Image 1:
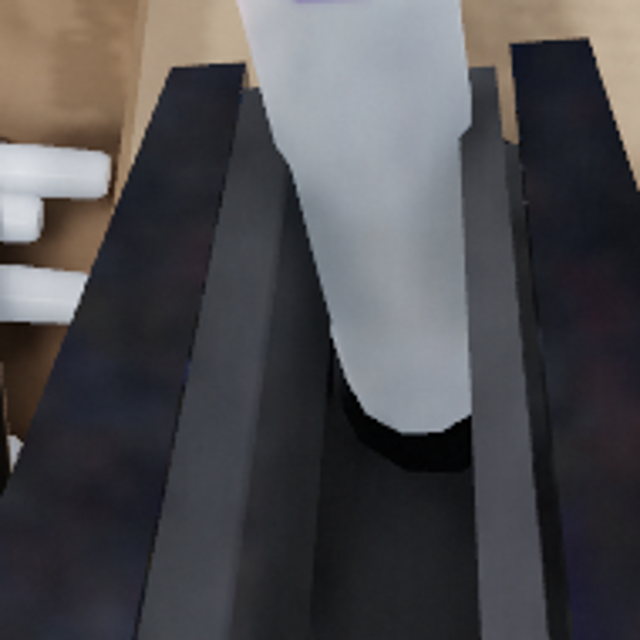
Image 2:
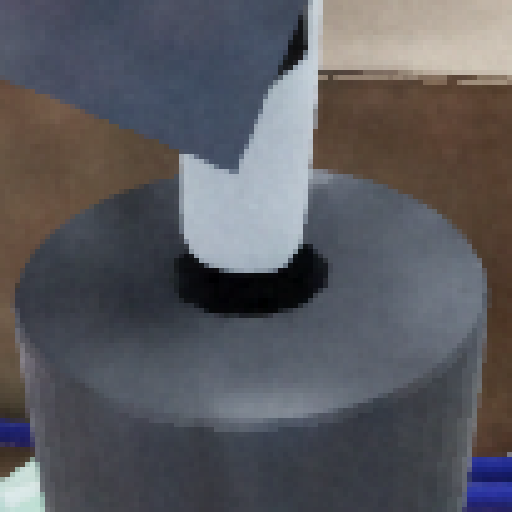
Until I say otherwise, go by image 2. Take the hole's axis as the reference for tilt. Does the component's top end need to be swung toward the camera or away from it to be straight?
The top end needs to be swung toward the camera.
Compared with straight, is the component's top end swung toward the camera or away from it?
The top end is swung away from the camera.
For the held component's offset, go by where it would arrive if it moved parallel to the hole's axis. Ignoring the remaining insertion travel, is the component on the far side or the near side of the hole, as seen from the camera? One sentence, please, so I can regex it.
It is on the far side.
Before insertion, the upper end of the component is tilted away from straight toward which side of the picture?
Right
